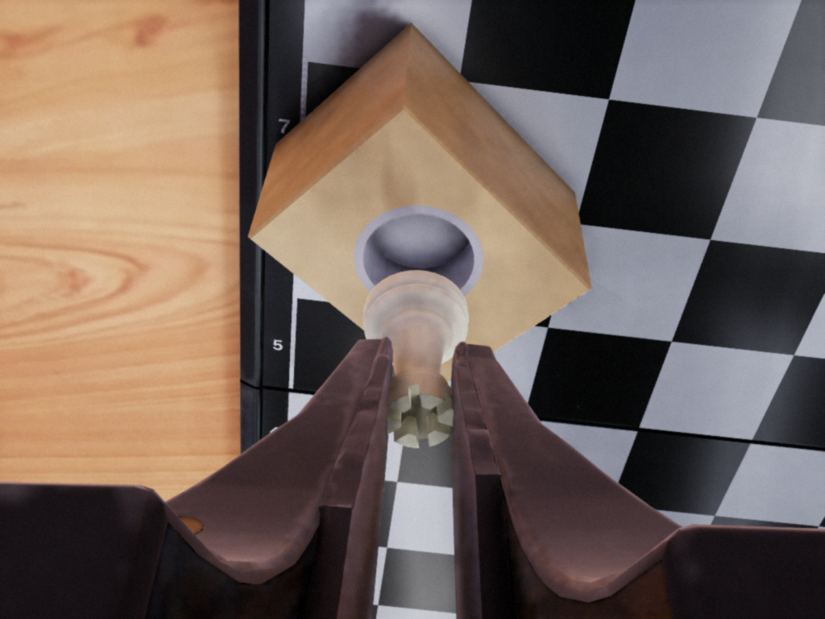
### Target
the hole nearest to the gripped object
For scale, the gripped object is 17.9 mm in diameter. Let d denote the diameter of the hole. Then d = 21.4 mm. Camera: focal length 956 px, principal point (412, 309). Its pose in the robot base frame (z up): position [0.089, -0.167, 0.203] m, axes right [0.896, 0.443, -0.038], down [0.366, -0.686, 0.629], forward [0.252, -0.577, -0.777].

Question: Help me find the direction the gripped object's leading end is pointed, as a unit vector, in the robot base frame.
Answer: [-0.03, -0.06, -1.00]

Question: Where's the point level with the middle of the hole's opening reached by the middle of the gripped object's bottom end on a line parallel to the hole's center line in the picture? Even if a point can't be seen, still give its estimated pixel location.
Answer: (419, 240)

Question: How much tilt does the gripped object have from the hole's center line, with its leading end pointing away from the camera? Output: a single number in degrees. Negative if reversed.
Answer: 3

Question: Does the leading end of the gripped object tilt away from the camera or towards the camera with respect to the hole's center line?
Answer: Away

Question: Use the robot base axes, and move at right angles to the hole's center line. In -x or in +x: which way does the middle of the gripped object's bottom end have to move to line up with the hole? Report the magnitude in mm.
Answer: 1.9 mm +x

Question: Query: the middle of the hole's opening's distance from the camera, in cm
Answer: 18.4 cm

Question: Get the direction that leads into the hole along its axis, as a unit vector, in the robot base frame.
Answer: [0.00, 0.00, -1.00]

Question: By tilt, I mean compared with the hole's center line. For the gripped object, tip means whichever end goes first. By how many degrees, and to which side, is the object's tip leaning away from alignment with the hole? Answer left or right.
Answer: 3 degrees, left

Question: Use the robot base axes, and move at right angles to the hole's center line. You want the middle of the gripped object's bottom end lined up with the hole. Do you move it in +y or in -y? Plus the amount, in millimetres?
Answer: 4.3 mm -y

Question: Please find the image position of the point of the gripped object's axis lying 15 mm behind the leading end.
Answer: (417, 368)

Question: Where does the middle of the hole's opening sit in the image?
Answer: (418, 260)

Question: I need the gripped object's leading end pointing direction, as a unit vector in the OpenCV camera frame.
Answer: [-0.02, -0.60, 0.80]

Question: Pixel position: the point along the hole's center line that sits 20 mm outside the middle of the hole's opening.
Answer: (414, 327)

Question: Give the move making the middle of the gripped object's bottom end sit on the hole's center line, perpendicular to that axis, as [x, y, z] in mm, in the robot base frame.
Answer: [1.9, -4.3, 0.0]

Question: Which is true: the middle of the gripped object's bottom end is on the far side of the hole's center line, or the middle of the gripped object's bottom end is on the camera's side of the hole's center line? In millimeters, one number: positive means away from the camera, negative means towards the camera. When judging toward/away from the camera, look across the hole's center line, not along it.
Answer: -4.7

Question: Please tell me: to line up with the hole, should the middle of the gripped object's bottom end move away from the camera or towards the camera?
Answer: Away

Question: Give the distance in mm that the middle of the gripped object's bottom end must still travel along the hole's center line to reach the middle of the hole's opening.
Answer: 21.5 mm

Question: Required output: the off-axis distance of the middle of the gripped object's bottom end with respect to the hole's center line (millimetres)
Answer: 4.7
